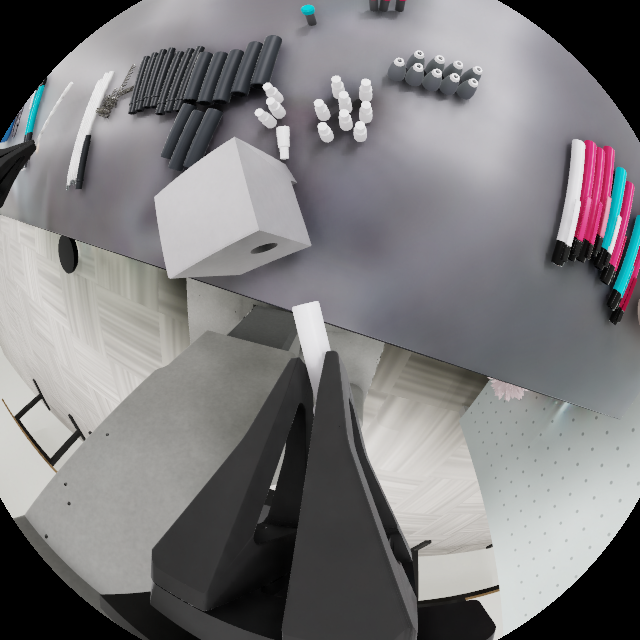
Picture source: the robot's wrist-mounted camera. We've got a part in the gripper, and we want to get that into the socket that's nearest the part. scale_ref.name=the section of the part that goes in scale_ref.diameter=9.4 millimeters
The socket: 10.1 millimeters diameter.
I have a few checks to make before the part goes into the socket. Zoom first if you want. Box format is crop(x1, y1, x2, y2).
crop(210, 180, 410, 380)
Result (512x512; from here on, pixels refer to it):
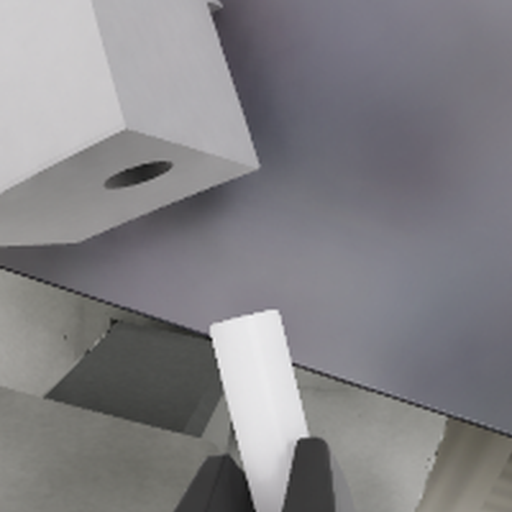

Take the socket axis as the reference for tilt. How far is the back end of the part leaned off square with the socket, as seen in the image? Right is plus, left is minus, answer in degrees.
-4°

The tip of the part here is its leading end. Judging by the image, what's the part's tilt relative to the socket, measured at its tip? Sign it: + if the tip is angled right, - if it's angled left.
4°

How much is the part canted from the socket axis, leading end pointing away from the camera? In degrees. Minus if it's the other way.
+2
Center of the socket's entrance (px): [138, 175]
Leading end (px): [243, 317]
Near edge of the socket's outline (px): [133, 166]
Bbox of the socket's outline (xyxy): [102, 161, 173, 189]
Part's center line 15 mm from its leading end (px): [269, 425]
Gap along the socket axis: 23.2 mm
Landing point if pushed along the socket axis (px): [193, 154]
